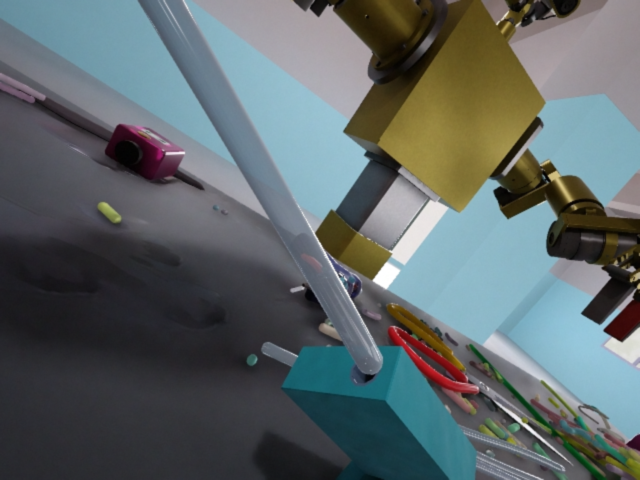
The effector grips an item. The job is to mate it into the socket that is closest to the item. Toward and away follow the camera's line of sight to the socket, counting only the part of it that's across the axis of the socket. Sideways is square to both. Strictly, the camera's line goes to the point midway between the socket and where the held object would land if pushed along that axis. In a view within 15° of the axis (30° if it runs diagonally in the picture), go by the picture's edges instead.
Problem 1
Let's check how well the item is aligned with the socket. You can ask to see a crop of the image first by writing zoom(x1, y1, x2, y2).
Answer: zoom(270, 280, 420, 430)
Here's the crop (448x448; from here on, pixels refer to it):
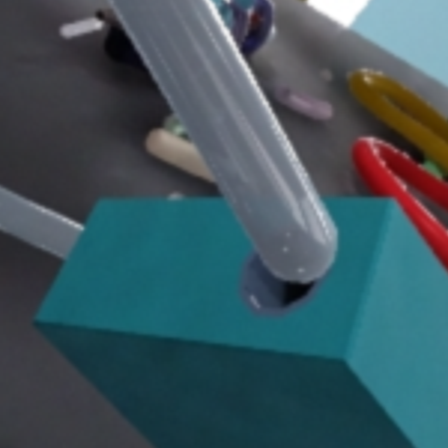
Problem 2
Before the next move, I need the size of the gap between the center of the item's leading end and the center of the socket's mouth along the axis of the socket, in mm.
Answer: 1 mm
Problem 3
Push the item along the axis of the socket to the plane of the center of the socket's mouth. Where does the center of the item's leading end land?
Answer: (315, 270)
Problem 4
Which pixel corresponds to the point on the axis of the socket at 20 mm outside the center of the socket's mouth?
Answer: (162, 116)
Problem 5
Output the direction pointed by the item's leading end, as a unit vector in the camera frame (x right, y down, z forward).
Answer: [0.46, 0.83, 0.31]
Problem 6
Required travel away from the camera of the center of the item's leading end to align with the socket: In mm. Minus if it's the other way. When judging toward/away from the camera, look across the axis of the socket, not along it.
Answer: +3
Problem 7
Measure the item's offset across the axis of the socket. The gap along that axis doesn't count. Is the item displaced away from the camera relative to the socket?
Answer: No
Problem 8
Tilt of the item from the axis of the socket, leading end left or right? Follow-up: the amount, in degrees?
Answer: Left, 7°
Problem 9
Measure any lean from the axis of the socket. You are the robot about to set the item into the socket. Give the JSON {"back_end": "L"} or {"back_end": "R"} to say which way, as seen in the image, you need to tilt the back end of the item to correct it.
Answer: {"back_end": "L"}
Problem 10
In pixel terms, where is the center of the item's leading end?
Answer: (311, 265)
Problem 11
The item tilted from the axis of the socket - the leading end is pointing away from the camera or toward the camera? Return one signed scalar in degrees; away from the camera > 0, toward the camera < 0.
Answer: -1
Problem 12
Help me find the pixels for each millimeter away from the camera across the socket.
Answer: 8.2
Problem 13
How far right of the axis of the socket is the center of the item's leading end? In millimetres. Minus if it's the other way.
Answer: +2
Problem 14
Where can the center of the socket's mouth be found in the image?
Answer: (284, 267)
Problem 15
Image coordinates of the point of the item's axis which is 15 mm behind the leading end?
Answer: (237, 136)
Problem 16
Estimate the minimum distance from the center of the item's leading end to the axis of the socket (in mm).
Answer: 3 mm
